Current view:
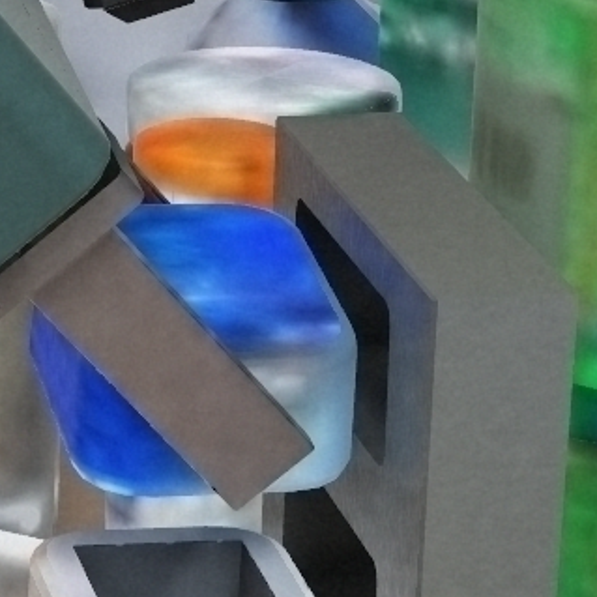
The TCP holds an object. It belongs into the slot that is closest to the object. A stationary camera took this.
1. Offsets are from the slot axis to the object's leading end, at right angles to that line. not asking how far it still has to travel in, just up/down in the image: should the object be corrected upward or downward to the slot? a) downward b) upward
b
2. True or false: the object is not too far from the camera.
True
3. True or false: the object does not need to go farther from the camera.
False
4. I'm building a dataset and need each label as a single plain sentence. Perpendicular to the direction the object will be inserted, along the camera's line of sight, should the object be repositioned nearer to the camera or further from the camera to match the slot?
It should be repositioned further from the camera.
